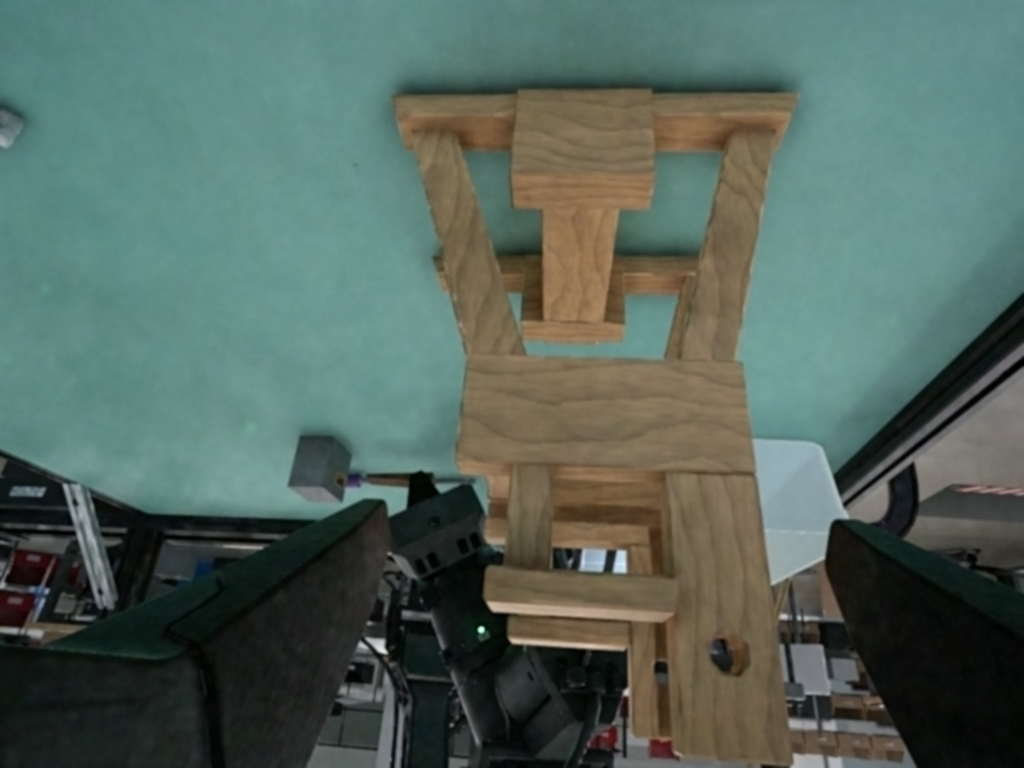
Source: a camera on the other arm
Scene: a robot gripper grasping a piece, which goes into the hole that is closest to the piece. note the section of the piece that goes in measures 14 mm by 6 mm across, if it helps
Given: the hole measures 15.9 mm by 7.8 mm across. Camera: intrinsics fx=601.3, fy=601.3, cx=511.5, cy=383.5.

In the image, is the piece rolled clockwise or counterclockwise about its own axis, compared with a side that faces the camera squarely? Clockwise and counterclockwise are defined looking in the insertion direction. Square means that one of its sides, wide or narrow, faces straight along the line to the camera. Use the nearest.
Clockwise
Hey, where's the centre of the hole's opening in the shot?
(340, 480)
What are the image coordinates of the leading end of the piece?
(368, 479)
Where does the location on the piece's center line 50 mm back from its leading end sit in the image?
(429, 480)
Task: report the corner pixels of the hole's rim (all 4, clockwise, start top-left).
(337, 472), (345, 479), (343, 488), (335, 482)
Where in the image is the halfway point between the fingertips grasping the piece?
(417, 480)
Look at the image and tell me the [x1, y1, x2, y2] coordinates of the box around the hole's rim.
[335, 472, 345, 488]
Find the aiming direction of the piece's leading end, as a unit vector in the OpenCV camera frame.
[-0.99, -0.01, 0.12]
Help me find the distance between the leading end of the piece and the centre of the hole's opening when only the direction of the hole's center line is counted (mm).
22 mm
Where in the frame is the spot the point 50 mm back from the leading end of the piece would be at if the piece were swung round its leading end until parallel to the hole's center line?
(428, 480)
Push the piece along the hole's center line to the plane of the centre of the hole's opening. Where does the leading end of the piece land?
(342, 478)
